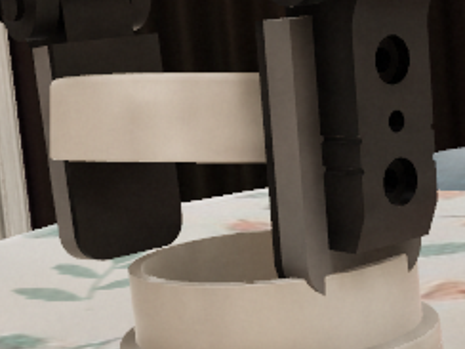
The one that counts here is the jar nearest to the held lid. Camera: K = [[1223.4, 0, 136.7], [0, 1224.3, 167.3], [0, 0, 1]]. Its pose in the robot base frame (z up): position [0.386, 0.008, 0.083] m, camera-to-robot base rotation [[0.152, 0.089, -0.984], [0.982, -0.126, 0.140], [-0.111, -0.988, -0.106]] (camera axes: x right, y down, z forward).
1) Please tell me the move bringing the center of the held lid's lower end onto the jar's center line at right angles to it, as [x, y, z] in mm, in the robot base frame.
[10.2, 4.9, 0.0]

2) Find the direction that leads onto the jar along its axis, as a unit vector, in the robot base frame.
[0.00, 0.00, -1.00]

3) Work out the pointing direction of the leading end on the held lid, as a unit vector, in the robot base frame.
[0.06, -0.12, -0.99]

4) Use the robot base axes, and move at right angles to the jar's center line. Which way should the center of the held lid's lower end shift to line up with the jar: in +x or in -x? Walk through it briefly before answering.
Move right ≈ 7.0 mm, along [0.22, 0.98, 0.00]
Move away from the camera ≈ -8.9 mm, along [-0.98, 0.22, 0.00]
x: 7.0 × 0.22 + -8.9 × -0.98 = 10.3 mm
So: +x

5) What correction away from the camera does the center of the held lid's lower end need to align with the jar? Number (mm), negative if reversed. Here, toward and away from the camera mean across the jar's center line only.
-8.9

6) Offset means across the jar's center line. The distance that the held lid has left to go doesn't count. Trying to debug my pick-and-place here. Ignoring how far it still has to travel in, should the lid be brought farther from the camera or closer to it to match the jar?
Closer

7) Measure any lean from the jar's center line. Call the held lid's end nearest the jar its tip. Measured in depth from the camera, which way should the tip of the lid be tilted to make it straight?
Away from the camera

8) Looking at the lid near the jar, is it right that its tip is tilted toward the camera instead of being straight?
Yes

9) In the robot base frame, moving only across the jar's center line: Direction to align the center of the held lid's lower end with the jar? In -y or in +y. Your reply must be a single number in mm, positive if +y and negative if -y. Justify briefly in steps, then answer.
Move right ≈ 7.0 mm, along [0.22, 0.98, 0.00]
Move away from the camera ≈ -8.9 mm, along [-0.98, 0.22, 0.00]
y: 7.0 × 0.98 + -8.9 × 0.22 = 4.9 mm
So: 4.9

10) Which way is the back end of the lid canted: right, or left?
It's canted right.
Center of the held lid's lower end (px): [213, 159]
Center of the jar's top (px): [269, 252]
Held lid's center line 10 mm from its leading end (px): [213, 95]
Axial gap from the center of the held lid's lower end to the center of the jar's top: 13.9 mm
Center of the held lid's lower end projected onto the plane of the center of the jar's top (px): [222, 246]
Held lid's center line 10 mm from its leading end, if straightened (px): [206, 95]
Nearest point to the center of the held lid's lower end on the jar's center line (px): [260, 160]
